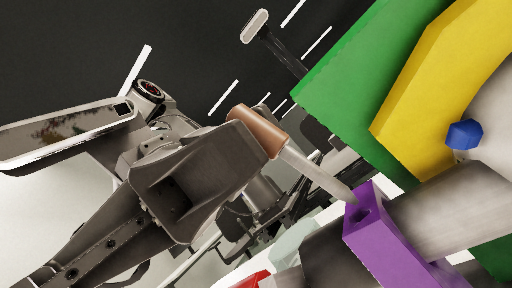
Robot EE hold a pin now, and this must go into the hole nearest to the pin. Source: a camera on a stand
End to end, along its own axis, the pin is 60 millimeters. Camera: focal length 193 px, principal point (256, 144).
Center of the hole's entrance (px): (359, 214)
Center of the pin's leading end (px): (357, 203)
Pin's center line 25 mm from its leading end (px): (300, 162)
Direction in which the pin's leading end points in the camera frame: [0.79, 0.58, -0.22]
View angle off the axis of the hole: 69 deg
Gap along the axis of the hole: 2.4 mm
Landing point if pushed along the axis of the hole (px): (362, 208)
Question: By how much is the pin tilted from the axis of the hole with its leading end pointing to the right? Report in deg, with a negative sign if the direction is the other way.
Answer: 14
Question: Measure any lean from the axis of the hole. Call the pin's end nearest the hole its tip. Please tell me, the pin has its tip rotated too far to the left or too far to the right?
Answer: Too far to the right.
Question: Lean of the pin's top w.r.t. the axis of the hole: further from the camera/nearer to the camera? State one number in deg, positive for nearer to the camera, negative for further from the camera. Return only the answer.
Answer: 0
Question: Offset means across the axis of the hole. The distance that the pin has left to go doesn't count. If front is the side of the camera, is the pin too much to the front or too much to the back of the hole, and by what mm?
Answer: Too much to the back, 2.6 mm.
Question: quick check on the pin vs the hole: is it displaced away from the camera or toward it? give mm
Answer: away from the camera, 2.6 mm
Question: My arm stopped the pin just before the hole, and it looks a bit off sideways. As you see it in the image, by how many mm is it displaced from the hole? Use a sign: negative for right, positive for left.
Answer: -2.1 mm
